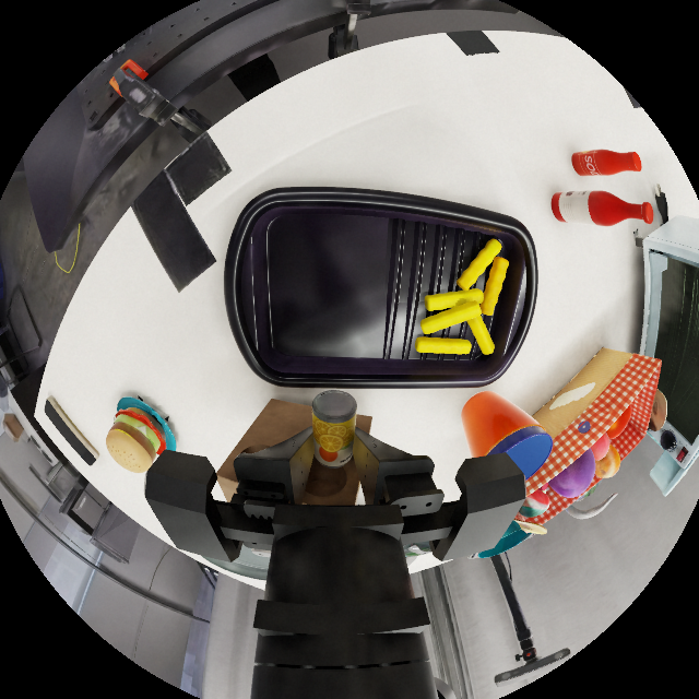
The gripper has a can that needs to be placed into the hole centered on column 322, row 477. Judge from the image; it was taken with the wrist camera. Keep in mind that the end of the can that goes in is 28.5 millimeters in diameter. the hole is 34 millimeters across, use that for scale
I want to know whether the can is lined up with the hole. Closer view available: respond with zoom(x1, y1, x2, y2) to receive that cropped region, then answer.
zoom(250, 340, 400, 490)
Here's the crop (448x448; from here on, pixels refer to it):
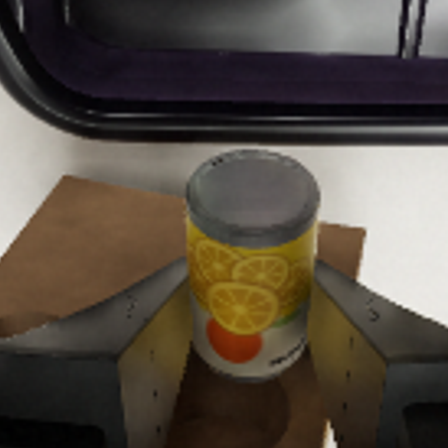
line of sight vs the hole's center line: 37°
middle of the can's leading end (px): (248, 347)
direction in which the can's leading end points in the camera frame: [-0.06, 0.88, 0.47]
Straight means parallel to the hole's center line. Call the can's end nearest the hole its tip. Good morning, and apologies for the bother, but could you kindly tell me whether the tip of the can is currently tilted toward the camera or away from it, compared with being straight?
Away
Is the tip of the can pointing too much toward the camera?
No
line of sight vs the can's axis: 38°
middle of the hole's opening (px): (217, 408)
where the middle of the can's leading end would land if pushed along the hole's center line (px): (248, 351)
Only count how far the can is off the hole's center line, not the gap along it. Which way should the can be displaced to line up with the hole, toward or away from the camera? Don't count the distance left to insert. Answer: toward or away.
toward
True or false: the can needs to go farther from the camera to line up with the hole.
False
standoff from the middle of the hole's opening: 1.6 mm
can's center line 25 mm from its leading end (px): (250, 280)
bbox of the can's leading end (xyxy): [200, 312, 296, 385]
